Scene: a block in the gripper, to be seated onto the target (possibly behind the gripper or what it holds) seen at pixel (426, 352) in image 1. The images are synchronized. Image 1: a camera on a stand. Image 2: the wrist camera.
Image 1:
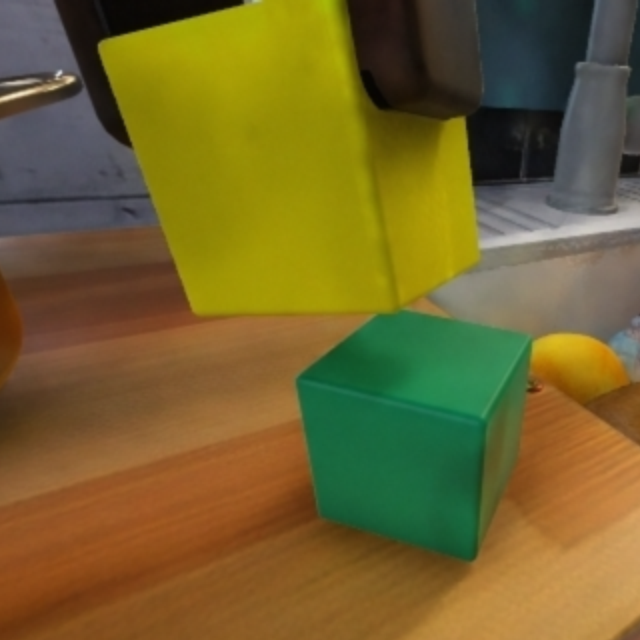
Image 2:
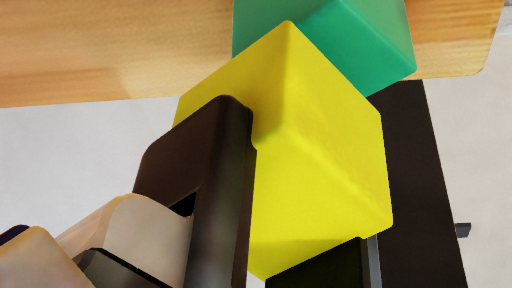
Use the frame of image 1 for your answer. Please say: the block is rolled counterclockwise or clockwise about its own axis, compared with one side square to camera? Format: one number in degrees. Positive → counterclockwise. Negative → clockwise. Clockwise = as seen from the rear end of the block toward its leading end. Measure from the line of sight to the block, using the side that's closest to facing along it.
-34
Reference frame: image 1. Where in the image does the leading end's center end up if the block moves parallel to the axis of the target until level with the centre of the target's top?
(359, 357)
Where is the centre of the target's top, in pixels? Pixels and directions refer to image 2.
(324, 70)
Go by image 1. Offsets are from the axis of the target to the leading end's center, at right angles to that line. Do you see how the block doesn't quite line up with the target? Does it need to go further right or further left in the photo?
It needs to go further right.
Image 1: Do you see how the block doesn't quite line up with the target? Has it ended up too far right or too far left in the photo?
It's ended up too far left.
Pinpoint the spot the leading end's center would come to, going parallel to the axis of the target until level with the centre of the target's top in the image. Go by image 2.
(278, 62)
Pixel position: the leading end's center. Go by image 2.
(279, 104)
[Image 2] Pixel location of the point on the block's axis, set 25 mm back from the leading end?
(273, 198)
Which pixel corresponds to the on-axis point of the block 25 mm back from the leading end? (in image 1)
(308, 82)
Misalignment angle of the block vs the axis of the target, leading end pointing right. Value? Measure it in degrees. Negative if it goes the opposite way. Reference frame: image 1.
8
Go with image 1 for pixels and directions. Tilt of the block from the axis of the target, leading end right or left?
Right
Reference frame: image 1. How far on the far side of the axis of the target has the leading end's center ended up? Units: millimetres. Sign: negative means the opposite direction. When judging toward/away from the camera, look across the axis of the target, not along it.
-1.0
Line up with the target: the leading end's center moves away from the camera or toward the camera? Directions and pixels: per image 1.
Away
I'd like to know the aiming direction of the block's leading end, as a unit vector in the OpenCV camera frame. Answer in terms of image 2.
[0.07, -0.69, 0.72]
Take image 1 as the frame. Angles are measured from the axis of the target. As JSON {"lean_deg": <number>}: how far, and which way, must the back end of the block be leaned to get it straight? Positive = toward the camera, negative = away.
{"lean_deg": 10}
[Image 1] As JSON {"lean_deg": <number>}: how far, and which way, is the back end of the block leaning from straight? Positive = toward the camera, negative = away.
{"lean_deg": -10}
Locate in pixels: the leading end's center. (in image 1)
(353, 288)
